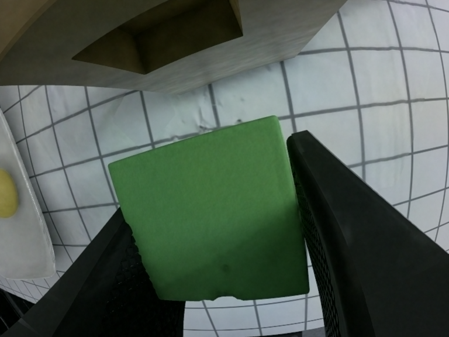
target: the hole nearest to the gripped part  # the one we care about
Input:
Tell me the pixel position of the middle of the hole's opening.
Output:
(173, 39)

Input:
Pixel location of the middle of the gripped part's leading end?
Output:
(208, 136)

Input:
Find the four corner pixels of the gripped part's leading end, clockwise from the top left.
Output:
(105, 164), (276, 113), (279, 120), (179, 146)

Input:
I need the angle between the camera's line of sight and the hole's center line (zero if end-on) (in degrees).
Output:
68

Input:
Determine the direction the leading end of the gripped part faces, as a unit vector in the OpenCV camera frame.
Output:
[-0.25, -0.96, -0.12]

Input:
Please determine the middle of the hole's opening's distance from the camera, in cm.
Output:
5.8 cm

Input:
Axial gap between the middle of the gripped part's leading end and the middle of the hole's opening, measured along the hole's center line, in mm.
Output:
25.7 mm

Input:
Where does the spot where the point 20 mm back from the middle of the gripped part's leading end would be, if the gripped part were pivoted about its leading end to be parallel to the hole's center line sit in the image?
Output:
(234, 210)

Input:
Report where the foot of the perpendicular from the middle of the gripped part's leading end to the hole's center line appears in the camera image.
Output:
(206, 136)

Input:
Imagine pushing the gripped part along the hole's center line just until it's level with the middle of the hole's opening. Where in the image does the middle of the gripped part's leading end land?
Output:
(174, 38)

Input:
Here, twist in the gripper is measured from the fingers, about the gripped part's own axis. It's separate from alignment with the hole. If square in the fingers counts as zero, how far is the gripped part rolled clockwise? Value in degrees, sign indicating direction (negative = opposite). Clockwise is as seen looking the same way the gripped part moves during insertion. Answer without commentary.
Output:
-3

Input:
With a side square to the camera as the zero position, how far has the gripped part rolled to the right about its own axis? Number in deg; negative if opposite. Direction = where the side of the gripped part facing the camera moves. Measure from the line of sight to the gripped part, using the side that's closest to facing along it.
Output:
-19

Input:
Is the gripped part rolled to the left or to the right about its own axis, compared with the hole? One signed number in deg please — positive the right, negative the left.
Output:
-6

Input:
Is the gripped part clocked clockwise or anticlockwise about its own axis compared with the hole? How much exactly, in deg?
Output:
6° anticlockwise

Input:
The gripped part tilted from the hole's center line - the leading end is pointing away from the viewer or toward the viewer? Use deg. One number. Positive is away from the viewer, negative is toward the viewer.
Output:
6

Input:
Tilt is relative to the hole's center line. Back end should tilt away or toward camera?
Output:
away

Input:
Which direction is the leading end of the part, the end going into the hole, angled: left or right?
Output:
right

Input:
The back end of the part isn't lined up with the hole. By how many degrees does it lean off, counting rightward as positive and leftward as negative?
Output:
-4°
